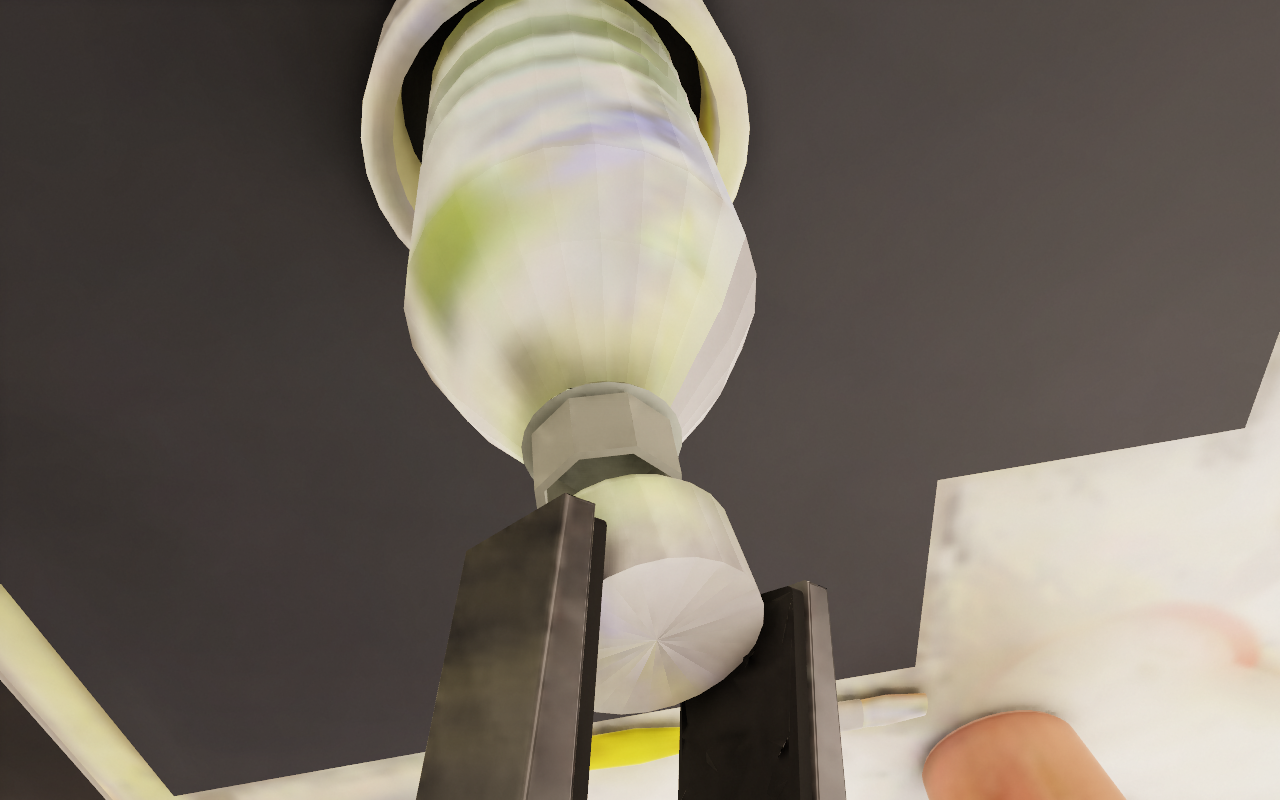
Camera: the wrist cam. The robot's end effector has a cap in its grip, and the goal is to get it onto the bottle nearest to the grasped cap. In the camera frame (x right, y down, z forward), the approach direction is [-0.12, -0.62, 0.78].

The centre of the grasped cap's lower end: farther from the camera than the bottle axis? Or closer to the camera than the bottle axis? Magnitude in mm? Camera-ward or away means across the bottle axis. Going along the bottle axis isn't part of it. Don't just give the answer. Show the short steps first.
Leading end at [624, 548], bottle at [609, 504]
Gap along the axis ≈ 14.1 mm
Pushed straight on, it lands at [614, 477]
Its miss has a component of 25.7 px closer to the camera
Scale that way ≈ 4.85 px/mm
Offset = 25.7 / 4.85 = 5.3 mm
=> closer, 5.3 mm

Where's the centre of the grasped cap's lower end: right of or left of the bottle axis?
right

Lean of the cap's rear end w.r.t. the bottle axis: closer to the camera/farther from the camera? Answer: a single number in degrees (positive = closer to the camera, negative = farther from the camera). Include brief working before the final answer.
Leading end at [624, 548]
10 mm back along its center line: [643, 602]
If it were straight, that would be at [632, 605]
The difference has a component of 1.2 px closer to the camera
At about 5.07 px/mm, that's 1.2 / 5.07 = 0.2 mm
Its rear end leans asin(0.2 / 10) = 1° that way, so its leading end points farther from the camera
=> +1

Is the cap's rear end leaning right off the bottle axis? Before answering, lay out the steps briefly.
Leading end at [624, 548]
10 mm back along its center line: [643, 602]
If it were straight, that would be at [632, 605]
The difference has a component of 10.9 px right
At about 7.83 px/mm, that's 10.9 / 7.83 = 1.4 mm
Its rear end leans asin(1.4 / 10) = 8° that way, so its leading end points left
=> yes

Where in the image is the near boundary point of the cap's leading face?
[613, 471]

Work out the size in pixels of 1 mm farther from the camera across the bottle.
4.7

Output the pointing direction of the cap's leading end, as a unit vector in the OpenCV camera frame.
[-0.25, -0.57, 0.78]

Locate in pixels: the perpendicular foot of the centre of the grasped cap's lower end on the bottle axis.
[618, 575]

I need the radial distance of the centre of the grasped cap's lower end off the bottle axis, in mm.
5.5 mm
